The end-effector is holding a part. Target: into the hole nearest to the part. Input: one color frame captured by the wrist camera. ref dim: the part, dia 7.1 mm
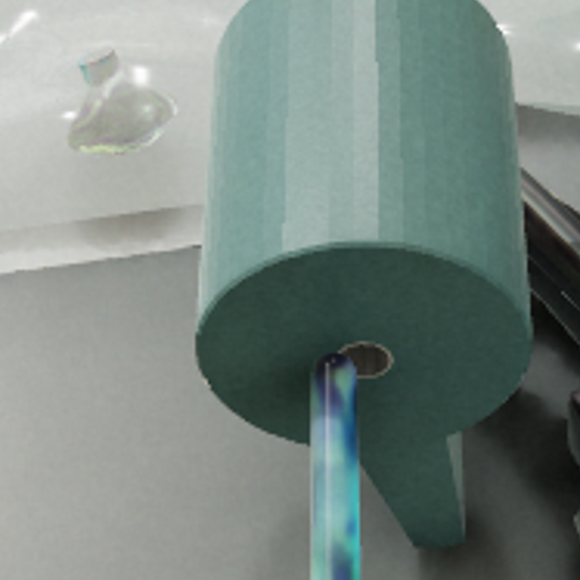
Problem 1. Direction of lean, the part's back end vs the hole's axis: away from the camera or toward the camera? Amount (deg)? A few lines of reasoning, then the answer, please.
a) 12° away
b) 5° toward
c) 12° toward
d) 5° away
If it were straight, the part would be seen about 53° from end-on
It's seen about 58° from end-on
Its back end leans 58 - 53 = 5° away from the camera, so its leading end points toward the camera
Final answer: d
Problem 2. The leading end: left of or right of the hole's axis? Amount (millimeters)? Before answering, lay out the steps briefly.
Leading end at (333, 362), hole at (363, 360)
Gap along the axis ≈ 0.3 mm
Pushed straight in, it lands at (333, 360)
Its miss has a component of 29.8 px left
Scale that way ≈ 6.42 px/mm
Offset = 29.8 / 6.42 = 4.6 mm
Final answer: left, 4.6 mm
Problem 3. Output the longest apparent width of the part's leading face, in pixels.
44 px
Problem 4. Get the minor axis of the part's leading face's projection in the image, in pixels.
24 px
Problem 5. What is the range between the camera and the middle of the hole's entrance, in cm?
20.0 cm
